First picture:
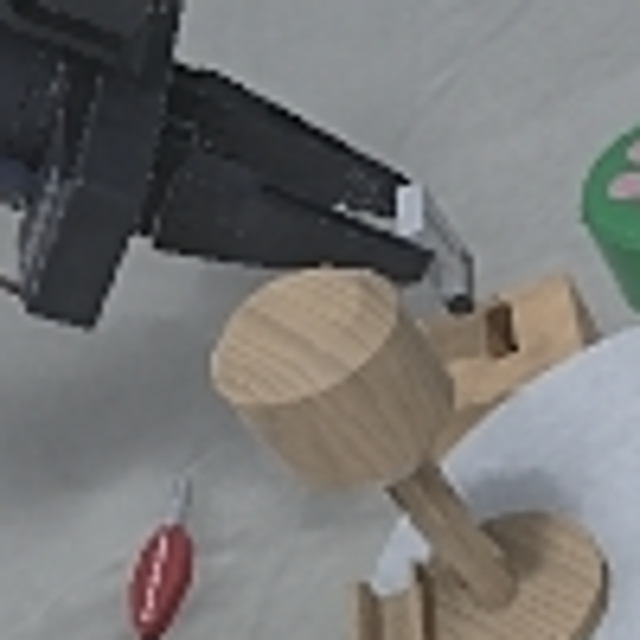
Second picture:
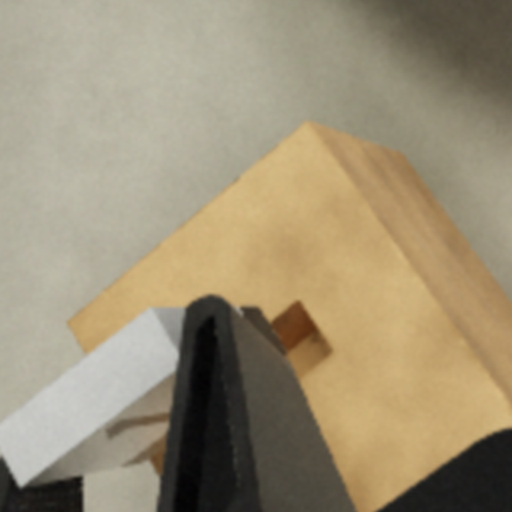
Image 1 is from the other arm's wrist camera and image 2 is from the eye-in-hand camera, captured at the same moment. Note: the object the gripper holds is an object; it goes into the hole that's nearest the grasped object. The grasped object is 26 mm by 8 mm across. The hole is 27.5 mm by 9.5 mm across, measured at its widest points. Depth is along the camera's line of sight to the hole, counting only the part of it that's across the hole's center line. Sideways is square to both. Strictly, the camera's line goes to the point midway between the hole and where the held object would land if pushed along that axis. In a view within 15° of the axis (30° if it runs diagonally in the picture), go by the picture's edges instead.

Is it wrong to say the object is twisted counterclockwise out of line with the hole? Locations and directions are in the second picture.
Yes
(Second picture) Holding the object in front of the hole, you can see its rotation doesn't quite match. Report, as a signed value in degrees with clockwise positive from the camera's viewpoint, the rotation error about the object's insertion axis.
+2 degrees
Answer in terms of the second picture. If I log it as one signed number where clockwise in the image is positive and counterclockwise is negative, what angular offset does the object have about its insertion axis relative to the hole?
2°
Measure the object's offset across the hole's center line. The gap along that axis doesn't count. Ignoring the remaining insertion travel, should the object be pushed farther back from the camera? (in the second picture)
Yes.
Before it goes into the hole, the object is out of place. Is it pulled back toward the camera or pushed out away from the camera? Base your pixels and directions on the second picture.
Pulled back
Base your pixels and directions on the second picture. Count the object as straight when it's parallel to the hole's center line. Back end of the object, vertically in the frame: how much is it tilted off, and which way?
2°, down
